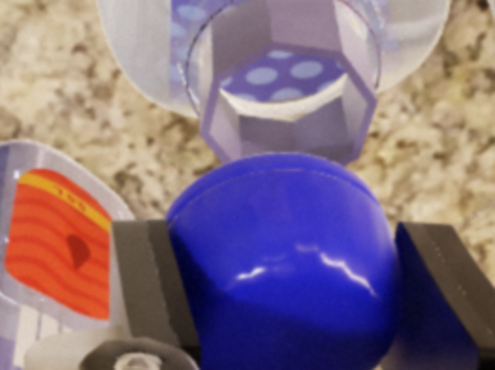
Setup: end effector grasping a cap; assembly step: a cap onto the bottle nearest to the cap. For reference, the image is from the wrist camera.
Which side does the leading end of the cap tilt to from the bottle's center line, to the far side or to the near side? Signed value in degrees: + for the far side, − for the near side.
-5
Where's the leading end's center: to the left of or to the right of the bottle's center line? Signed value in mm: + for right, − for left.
-4.3
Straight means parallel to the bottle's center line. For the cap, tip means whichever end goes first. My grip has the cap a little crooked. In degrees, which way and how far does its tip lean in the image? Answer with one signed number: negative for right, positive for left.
4°
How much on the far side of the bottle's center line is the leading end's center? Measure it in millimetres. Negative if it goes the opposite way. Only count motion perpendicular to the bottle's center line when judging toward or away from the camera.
2.4
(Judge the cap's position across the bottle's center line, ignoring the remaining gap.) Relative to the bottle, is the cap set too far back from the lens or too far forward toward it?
Too far back from the lens, 2.4 mm.
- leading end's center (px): (268, 236)
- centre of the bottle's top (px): (287, 118)
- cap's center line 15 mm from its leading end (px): (282, 314)
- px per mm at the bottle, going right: 6.8
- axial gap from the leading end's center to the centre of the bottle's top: 24.4 mm
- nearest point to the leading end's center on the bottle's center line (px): (299, 218)
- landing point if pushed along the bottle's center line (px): (260, 135)
